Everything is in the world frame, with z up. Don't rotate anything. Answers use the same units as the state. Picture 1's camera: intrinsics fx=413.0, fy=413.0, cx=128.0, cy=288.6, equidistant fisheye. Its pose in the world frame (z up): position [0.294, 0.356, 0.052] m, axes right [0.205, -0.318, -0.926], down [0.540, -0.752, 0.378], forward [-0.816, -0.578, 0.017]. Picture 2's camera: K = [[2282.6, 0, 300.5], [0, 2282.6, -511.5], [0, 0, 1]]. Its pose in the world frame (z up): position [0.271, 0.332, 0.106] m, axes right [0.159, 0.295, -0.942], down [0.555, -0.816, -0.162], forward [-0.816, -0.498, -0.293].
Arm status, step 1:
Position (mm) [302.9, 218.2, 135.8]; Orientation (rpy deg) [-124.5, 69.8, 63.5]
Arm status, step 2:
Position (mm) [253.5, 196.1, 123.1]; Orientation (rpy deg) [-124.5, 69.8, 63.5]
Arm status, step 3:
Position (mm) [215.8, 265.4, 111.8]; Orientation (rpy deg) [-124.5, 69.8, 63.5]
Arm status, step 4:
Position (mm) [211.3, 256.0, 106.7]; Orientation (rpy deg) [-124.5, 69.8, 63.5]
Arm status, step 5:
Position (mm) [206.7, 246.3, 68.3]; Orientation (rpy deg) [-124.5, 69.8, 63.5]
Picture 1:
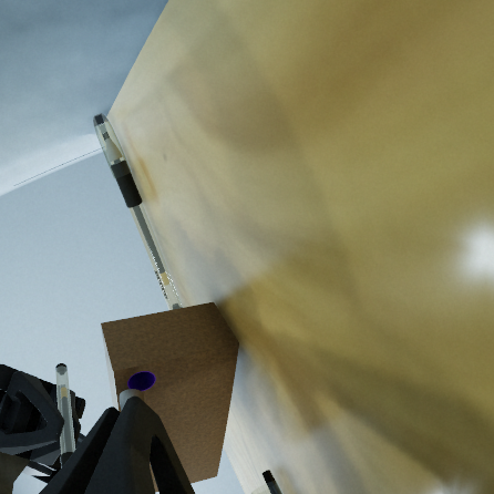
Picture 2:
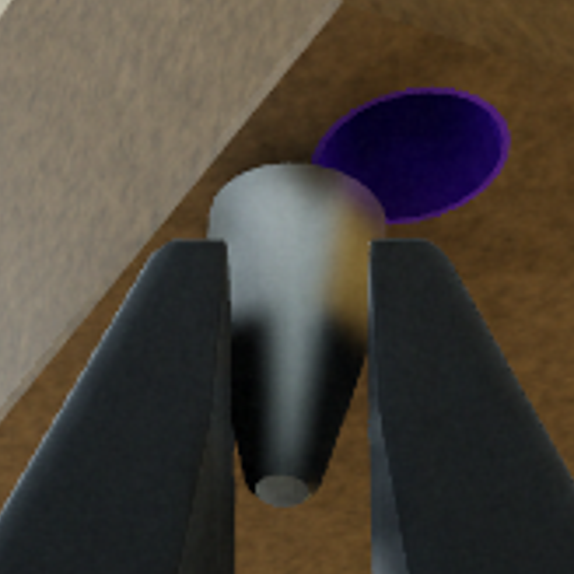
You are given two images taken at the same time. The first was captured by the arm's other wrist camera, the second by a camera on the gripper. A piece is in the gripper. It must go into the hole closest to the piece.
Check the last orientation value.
[-124.5, 69.8, 63.5]
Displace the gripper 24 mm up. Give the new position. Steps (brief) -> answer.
Now at [206.7, 246.3, 68.3]
Move by [0.0, 0.0, 24.0]
x: 206.7 + 0.0 = 206.7
y: 246.3 + 0.0 = 246.3
z: 68.3 + 24.0 = 92.3
So: [206.7, 246.3, 92.3]
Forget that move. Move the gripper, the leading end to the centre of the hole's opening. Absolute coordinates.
[205.0, 249.7, 63.1]
